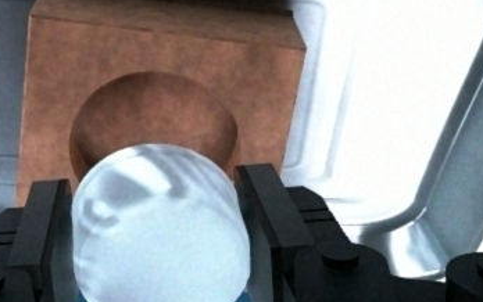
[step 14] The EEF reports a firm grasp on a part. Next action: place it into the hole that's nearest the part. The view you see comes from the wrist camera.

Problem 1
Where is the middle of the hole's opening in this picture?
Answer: [154, 150]
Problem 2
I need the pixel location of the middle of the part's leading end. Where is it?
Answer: [155, 214]
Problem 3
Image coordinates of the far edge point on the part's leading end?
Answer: [152, 283]
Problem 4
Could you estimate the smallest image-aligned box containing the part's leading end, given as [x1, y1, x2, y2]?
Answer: [71, 141, 239, 282]
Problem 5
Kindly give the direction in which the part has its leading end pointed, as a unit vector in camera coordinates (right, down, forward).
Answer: [0.02, -0.38, 0.92]
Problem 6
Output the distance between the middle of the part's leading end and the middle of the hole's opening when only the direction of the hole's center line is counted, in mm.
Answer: 20 mm
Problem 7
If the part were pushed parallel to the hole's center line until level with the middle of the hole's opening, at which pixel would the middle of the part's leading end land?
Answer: [156, 164]
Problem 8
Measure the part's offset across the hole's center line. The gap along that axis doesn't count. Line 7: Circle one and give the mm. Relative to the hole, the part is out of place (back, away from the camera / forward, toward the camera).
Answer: Back, away from the camera, 3 mm
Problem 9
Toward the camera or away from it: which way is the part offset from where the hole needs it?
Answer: Away
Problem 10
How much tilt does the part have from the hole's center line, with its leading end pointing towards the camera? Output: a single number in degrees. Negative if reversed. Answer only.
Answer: 2
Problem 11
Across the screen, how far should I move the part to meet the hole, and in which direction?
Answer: 1 mm to the left
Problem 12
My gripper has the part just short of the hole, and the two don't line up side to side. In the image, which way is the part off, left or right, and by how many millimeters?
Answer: Right, 1 mm
